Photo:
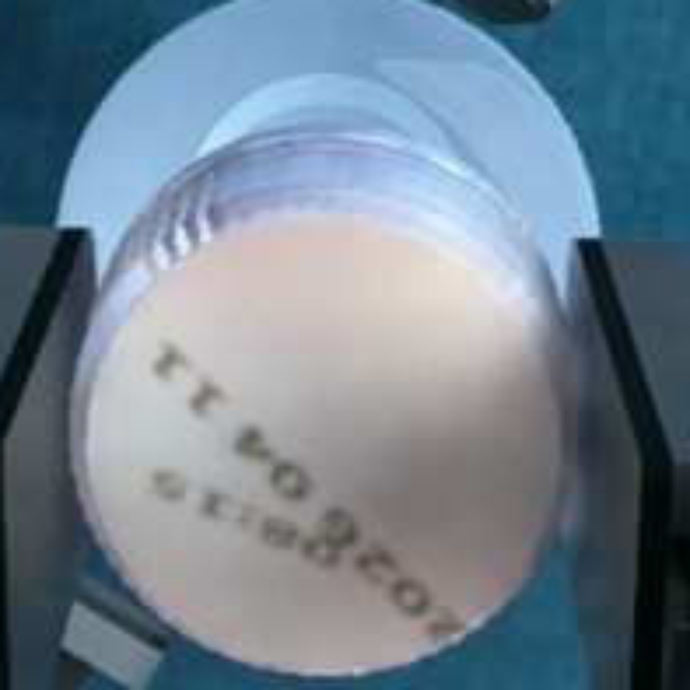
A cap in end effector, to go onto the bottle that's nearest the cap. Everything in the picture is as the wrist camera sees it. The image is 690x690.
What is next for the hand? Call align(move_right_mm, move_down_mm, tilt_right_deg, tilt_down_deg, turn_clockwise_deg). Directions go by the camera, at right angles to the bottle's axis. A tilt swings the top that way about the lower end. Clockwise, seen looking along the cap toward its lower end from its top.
align(0.5, -15.8, 1, -22, 0)
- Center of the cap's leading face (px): (327, 355)
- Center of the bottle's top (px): (326, 212)
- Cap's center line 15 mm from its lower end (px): (325, 425)
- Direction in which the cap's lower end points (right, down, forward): [0.05, -0.16, 0.99]

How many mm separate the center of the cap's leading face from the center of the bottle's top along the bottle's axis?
Unclear from nearly end-on: roughly 24 to 45 mm. A side view would help.
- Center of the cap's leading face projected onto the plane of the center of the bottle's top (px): (322, 394)
